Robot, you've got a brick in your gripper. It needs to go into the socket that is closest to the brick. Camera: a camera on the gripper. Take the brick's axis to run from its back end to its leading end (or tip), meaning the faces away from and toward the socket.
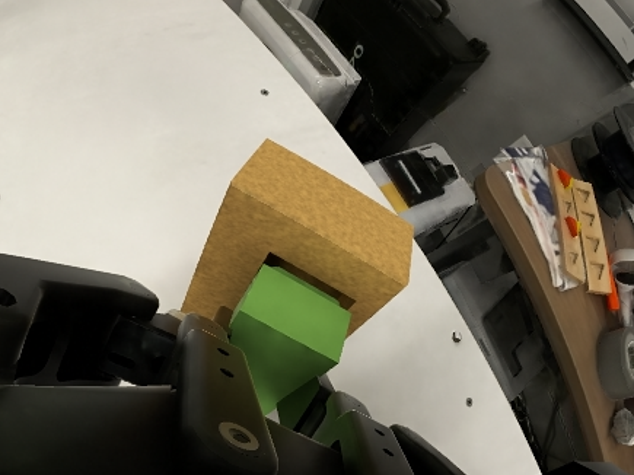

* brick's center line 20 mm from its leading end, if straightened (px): (256, 367)
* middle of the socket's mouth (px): (275, 324)
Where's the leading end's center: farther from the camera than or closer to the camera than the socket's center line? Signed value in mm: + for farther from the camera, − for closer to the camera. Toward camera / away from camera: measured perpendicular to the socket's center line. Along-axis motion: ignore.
-1.8
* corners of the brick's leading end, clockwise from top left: (272, 262), (343, 302), (275, 368), (222, 340)
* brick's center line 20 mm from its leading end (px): (256, 367)
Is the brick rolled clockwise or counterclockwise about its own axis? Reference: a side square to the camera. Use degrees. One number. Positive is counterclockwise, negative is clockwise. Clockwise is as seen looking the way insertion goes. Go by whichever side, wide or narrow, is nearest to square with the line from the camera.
-10
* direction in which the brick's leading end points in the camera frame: [0.29, -0.72, 0.63]
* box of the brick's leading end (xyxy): [222, 262, 343, 368]
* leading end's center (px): (274, 324)
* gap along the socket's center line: 1.9 mm
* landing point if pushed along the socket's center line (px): (275, 320)
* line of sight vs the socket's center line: 54°
